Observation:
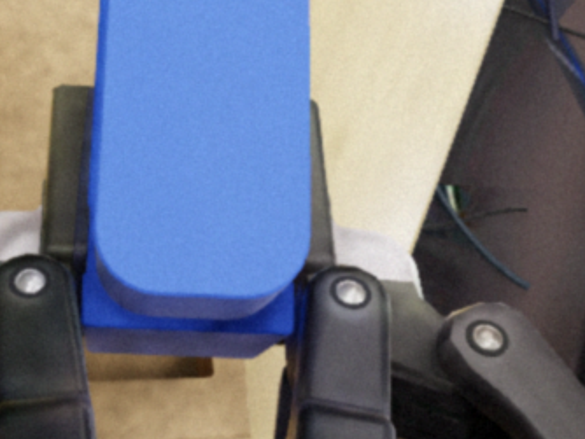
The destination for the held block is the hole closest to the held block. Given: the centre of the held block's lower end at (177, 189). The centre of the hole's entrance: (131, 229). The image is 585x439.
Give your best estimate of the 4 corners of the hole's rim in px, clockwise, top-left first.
(51, 86), (191, 95), (214, 377), (62, 383)
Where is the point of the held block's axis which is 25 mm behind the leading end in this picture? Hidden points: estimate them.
(187, 150)
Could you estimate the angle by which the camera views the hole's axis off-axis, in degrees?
22
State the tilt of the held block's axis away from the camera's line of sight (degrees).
16
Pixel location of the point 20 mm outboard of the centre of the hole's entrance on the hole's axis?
(159, 204)
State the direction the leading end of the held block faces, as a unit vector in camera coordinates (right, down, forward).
[-0.07, 0.27, 0.96]
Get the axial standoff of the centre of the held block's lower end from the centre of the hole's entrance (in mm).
30
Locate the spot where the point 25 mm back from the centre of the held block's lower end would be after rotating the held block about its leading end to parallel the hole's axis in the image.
(225, 146)
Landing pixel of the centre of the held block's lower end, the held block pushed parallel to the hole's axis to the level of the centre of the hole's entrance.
(133, 227)
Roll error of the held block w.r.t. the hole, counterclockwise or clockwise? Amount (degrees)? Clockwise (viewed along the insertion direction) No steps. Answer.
6° clockwise
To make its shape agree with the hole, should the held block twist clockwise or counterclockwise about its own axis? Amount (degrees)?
6° counterclockwise
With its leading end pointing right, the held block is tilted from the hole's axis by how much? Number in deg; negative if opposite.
15
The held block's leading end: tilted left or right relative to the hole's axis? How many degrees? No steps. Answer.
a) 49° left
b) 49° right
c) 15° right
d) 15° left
c
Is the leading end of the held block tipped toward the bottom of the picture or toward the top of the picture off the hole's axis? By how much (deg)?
2° up
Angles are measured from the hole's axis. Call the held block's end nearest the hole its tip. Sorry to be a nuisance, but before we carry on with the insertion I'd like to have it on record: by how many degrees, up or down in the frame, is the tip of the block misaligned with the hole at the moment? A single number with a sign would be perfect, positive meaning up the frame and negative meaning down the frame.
+2°
